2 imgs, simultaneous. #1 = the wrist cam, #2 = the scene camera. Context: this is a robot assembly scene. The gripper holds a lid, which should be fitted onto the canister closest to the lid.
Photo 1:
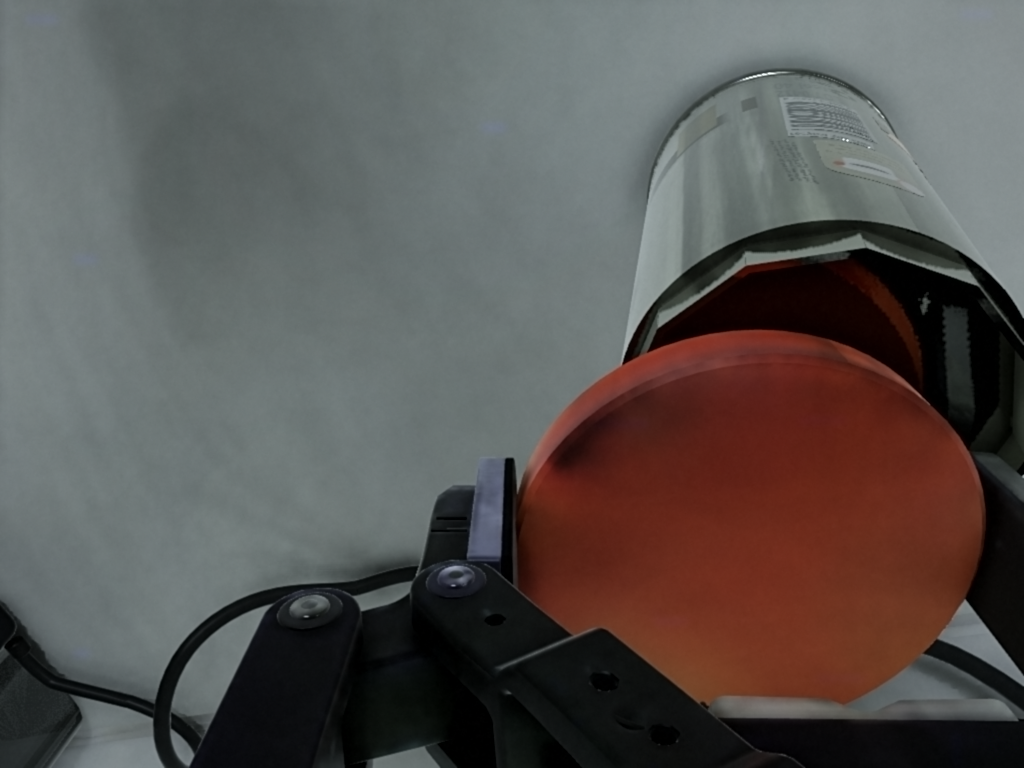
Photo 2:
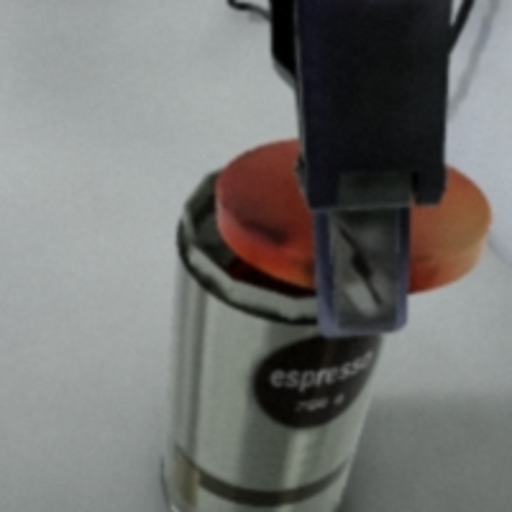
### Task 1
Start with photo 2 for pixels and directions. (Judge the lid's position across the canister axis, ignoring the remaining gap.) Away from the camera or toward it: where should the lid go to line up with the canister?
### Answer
Away from it

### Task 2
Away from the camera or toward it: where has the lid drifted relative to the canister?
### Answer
Toward it

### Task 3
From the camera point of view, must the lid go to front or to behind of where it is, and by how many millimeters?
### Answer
To behind, 12.1 mm

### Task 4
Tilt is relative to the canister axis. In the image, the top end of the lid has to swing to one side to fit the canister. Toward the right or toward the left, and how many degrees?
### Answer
Toward the right, 5°

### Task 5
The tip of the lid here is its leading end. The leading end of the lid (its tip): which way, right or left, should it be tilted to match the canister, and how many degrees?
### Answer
Left, 5°

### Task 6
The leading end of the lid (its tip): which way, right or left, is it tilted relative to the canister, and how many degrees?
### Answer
Right, 5°

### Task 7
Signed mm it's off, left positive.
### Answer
-15.1 mm

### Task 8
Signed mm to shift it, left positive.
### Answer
15.1 mm

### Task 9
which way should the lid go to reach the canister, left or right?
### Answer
left

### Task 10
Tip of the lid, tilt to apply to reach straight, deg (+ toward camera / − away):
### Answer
-9°

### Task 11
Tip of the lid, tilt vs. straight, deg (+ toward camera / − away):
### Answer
9°
